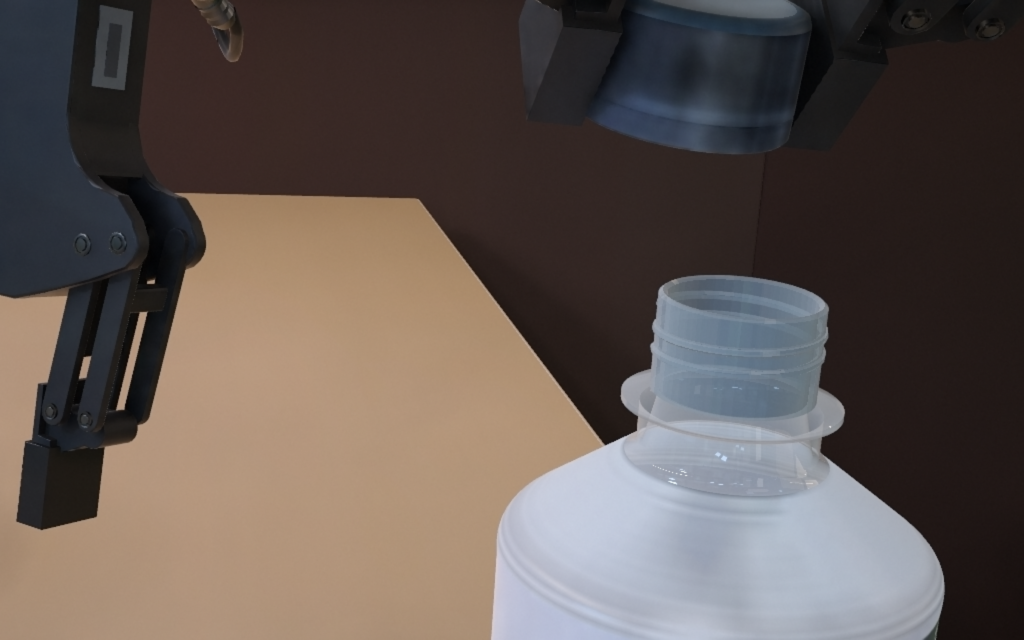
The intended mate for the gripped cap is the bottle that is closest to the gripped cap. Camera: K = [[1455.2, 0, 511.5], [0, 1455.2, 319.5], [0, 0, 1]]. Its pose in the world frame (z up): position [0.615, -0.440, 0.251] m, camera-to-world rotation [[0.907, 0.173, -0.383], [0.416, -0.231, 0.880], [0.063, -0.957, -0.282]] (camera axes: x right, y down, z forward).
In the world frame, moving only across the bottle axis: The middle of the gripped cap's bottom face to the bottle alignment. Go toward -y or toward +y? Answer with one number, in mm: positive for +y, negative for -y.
4.5
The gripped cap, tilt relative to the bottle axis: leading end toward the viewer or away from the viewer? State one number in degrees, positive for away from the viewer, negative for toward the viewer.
6.5
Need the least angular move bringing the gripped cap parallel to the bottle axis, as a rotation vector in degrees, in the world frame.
[-5, -7, 0]
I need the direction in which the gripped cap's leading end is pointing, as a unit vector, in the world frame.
[-0.13, 0.08, -0.99]
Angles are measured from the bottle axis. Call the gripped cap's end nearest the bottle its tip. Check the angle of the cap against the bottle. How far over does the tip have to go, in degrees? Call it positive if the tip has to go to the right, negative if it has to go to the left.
+5.9°
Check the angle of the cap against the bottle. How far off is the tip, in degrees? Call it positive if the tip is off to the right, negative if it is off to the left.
-5.9°
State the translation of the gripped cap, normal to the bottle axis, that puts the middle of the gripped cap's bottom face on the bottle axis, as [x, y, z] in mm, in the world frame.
[10.8, 4.5, 0.0]
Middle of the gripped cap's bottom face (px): [679, 119]
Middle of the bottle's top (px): [743, 296]
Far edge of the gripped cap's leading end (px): [686, 93]
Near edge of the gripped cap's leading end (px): [672, 148]
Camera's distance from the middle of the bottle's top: 21.4 cm
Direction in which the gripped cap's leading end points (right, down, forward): [-0.15, 0.91, 0.40]
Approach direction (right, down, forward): [-0.06, 0.96, 0.28]
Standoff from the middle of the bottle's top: 25.0 mm
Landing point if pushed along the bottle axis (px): [663, 290]
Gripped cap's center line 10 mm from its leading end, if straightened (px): [686, 47]
